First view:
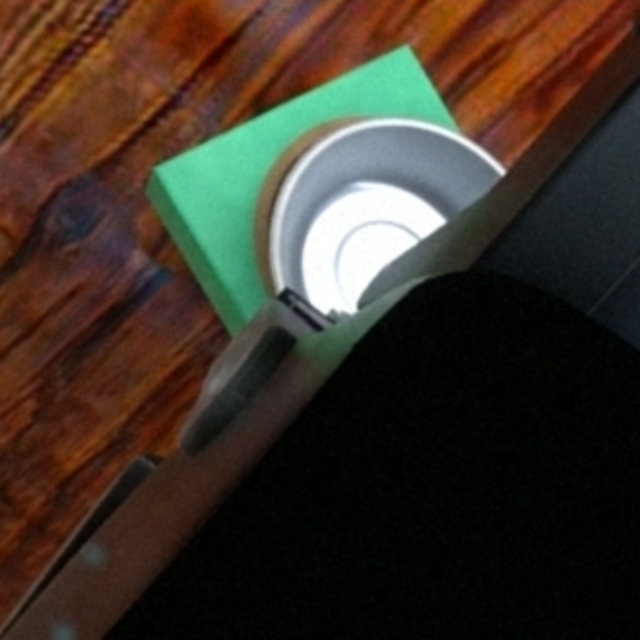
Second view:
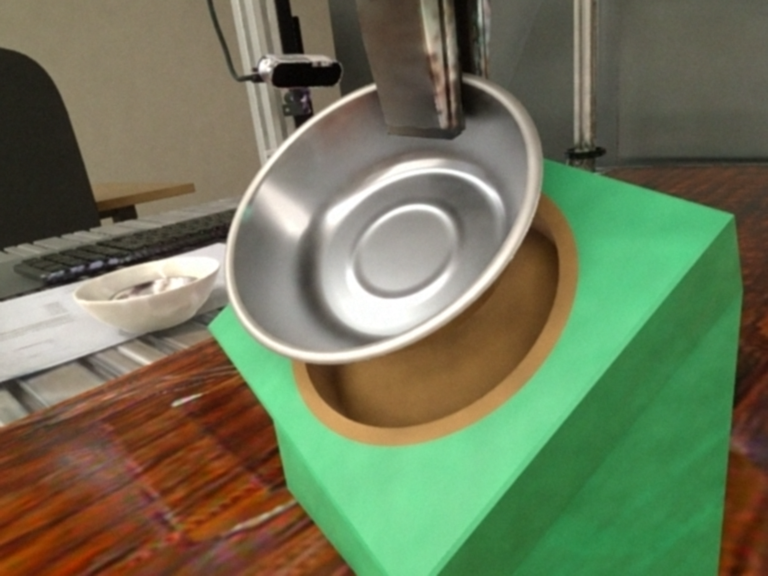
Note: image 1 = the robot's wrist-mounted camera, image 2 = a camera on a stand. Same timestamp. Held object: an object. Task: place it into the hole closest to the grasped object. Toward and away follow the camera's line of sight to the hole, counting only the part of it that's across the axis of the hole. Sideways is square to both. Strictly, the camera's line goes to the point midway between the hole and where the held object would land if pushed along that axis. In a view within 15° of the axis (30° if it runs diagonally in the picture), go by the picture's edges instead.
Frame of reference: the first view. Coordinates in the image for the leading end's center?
[386, 274]

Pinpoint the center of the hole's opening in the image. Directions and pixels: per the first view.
[379, 238]

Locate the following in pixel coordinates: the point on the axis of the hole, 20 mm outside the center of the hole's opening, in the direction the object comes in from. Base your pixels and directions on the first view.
[414, 225]

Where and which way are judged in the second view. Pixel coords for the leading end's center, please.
[404, 251]

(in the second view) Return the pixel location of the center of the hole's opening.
[417, 292]

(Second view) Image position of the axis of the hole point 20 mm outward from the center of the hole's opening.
[374, 242]

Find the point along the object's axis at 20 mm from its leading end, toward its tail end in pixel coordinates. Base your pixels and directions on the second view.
[367, 203]

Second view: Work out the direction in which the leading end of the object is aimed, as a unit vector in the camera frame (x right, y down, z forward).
[0.43, 0.48, 0.77]

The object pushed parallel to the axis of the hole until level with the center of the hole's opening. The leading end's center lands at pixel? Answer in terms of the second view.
[412, 260]

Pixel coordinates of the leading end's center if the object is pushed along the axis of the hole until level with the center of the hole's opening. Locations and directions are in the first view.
[379, 275]

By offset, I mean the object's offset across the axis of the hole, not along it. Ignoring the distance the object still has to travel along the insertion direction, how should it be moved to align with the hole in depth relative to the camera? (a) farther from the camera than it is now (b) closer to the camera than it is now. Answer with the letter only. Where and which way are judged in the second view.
b

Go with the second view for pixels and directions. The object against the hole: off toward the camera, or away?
away

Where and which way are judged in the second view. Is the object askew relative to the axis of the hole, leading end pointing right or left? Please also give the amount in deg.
Left, 0.9 degrees

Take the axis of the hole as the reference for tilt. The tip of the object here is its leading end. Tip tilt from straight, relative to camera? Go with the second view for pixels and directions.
7.4° away from the camera.

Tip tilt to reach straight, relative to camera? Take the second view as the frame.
7.4° toward the camera.
